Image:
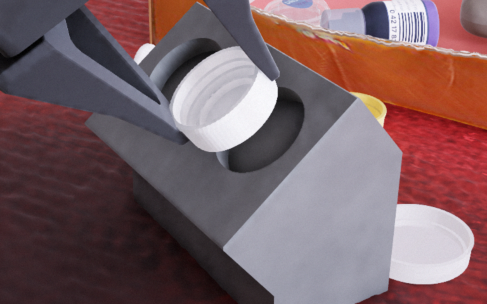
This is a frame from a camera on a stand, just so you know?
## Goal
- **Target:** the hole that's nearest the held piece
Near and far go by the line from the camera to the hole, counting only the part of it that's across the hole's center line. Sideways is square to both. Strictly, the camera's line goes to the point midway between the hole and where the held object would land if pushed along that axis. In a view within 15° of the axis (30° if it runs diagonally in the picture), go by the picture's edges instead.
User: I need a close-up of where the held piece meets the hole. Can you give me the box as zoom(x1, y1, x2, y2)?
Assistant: zoom(150, 10, 370, 230)
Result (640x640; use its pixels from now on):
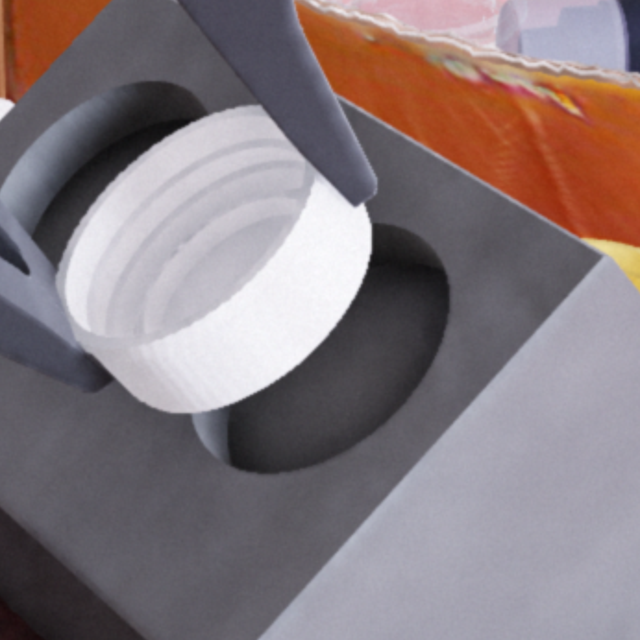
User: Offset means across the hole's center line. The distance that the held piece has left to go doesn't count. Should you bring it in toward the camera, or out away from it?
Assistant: Out away from it
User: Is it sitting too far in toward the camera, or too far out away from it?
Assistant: Too far in toward the camera
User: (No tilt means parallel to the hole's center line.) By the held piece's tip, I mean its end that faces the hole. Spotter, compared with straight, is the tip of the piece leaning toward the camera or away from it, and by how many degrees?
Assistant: Toward the camera, 6°
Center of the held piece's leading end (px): [251, 302]
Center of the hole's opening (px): [317, 345]
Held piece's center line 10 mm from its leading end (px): [201, 245]
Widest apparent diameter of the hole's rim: 302 px
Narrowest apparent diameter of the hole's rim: 197 px
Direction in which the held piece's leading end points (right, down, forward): [0.55, 0.61, 0.58]
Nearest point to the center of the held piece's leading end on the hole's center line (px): [258, 282]
